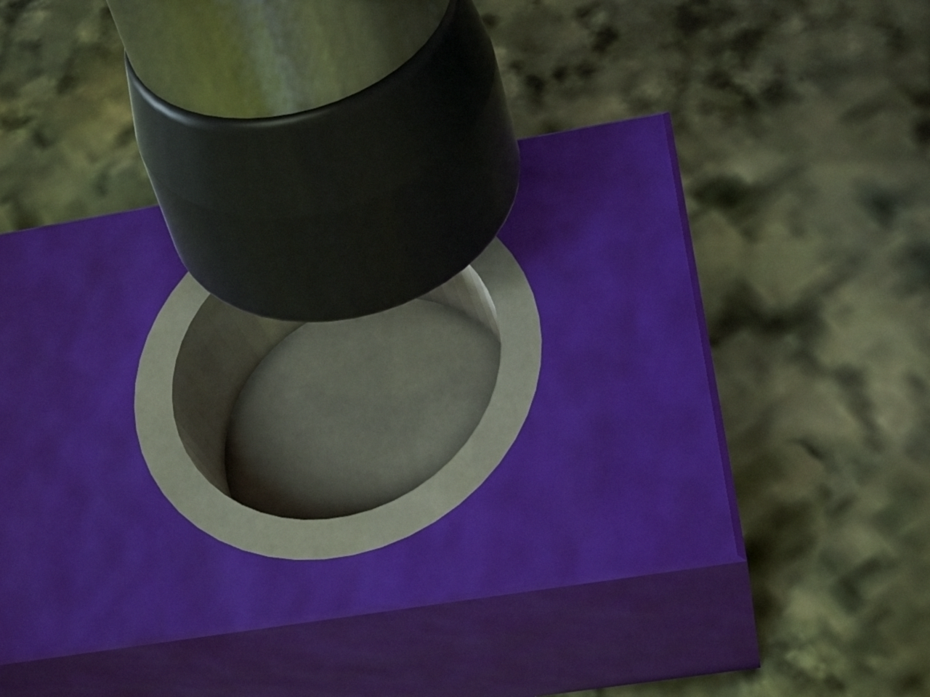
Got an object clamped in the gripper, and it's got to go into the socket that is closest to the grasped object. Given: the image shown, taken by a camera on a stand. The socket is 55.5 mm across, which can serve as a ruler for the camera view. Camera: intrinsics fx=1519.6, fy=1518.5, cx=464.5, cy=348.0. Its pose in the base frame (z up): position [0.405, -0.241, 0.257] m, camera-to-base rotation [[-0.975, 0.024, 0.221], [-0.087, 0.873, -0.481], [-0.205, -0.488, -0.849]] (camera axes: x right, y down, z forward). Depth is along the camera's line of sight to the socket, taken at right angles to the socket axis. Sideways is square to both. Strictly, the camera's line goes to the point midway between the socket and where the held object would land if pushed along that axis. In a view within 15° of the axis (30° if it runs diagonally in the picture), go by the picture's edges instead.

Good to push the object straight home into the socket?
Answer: Not yet. Tilt the object's back end 6 degrees left and 8 degrees towards the camera, pivoting on its bottom. Move the object 13.9 mm left and 2.9 mm towards the camera. Then slide it straight in.
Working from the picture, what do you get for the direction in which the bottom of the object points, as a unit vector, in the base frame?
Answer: [0.02, 0.17, -0.98]
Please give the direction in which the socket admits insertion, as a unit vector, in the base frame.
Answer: [0.00, 0.00, -1.00]
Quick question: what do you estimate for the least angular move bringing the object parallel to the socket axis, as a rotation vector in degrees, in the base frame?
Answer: [-10, 1, 0]
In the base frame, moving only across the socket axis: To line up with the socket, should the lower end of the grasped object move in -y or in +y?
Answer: +y
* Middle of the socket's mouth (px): (333, 362)
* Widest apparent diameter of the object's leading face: 353 px
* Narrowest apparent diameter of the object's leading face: 239 px
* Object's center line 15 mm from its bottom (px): (322, 116)
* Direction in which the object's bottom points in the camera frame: [0.16, 0.63, 0.76]
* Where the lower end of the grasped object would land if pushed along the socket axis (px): (401, 310)
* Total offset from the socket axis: 14.2 mm
